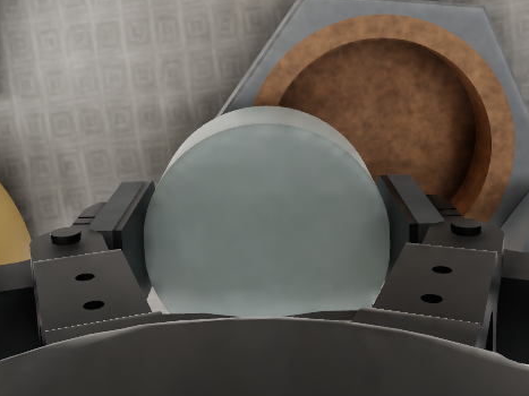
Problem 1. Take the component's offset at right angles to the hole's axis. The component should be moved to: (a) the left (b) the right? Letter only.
b

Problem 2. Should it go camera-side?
Yes.

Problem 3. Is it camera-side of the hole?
No.
